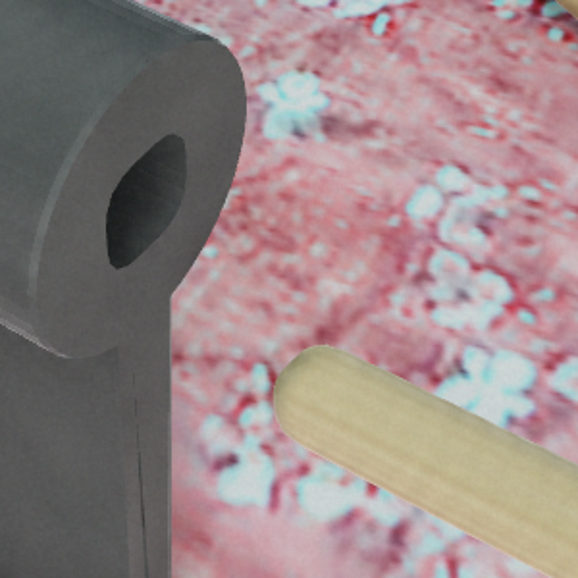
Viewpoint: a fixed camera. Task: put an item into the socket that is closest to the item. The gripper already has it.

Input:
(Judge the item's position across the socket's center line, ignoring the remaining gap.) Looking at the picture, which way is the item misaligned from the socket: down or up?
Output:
Down
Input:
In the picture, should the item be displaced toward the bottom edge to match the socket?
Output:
No
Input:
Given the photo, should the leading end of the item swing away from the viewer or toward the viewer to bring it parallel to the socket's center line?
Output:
Toward
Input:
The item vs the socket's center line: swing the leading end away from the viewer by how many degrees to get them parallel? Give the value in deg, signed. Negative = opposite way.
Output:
-8
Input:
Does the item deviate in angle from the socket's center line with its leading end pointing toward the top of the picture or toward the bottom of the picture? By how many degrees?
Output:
Down, 1°
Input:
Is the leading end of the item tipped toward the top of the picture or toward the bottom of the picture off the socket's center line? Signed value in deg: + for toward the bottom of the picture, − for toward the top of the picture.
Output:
1
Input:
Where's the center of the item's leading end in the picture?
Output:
(288, 380)
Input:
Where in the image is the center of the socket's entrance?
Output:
(147, 201)
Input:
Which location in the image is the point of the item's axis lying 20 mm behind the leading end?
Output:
(514, 495)
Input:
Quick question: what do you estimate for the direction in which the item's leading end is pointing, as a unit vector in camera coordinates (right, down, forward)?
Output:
[-0.78, -0.33, 0.53]
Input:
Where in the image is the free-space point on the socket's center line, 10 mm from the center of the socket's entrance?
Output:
(253, 255)
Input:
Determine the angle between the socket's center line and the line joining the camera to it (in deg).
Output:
64°
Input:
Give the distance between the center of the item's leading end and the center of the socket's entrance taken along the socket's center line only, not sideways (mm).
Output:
16.5 mm
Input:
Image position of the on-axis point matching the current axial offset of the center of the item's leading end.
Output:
(325, 291)
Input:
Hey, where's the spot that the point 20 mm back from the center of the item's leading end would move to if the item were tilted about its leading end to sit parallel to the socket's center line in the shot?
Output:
(523, 506)
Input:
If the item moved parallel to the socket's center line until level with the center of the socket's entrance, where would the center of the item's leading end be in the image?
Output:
(111, 286)
